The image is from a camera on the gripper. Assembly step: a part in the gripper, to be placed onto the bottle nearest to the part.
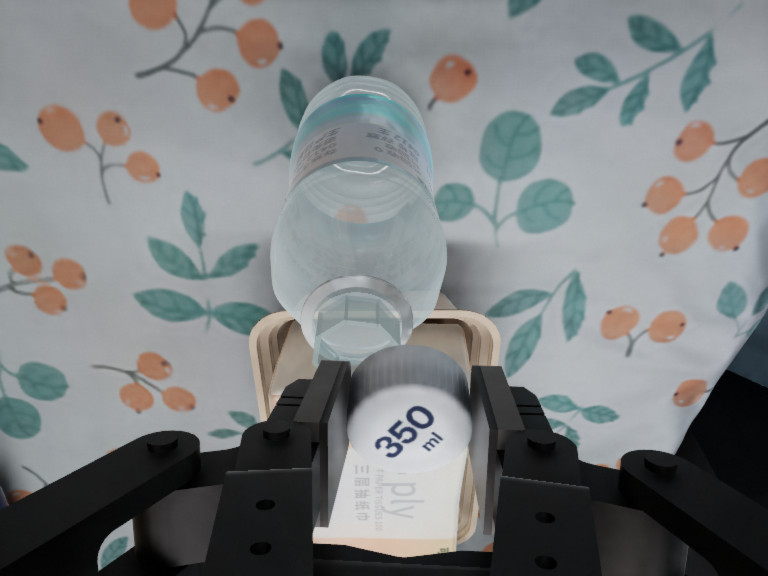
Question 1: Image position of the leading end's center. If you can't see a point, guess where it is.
[408, 390]
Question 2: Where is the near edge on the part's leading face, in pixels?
[408, 343]
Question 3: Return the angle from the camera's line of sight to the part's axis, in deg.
43
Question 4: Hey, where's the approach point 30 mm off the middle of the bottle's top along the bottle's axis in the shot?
[353, 440]
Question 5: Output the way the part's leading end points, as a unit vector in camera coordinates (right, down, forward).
[0.00, -0.56, 0.83]
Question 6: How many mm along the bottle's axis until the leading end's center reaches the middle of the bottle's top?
15.0 mm
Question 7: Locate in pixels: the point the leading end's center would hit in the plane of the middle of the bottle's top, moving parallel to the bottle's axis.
[405, 351]
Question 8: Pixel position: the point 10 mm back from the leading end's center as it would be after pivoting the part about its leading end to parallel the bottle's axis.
[410, 419]
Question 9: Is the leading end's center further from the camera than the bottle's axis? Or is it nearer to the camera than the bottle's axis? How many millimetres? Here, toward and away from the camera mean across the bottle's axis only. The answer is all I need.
1.2 mm nearer
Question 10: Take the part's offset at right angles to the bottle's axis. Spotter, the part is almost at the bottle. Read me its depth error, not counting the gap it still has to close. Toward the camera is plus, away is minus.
+1.2 mm
